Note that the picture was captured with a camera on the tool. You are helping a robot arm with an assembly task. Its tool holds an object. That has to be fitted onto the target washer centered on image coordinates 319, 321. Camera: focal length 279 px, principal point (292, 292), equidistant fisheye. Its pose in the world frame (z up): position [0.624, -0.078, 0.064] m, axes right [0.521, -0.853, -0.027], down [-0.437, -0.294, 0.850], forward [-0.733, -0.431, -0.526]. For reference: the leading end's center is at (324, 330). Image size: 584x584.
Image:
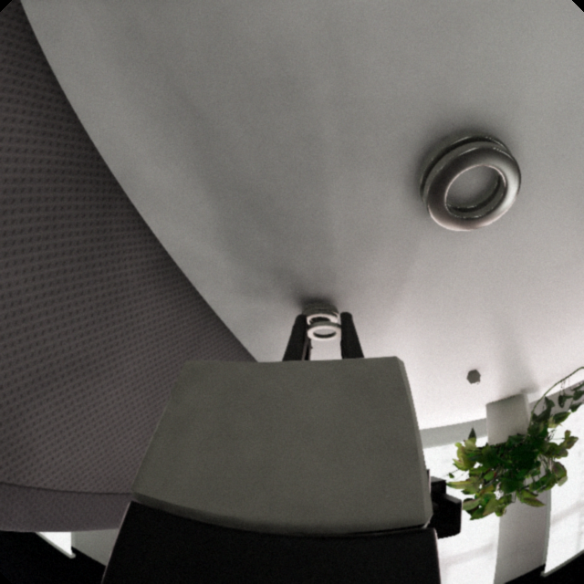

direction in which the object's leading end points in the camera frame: [0.04, -0.85, 0.53]
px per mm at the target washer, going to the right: 1.9
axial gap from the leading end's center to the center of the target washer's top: 8.3 mm
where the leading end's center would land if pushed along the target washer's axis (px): (323, 315)

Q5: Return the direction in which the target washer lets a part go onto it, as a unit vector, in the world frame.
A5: [0.00, 0.00, -1.00]

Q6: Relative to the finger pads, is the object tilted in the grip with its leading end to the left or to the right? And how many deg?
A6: Can't tell exactly from this view: probably between 37.0° left and 21.0° right. I'd look again from closer, or from another side.

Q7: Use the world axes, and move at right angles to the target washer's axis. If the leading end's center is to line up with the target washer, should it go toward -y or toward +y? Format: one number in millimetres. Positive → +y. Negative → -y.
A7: -2.8

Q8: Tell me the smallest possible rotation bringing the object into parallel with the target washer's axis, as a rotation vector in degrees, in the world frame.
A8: [1, 0, 0]

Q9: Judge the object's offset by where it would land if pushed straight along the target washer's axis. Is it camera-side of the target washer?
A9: Yes.

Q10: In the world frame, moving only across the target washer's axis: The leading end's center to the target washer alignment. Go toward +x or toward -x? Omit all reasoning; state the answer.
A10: -x
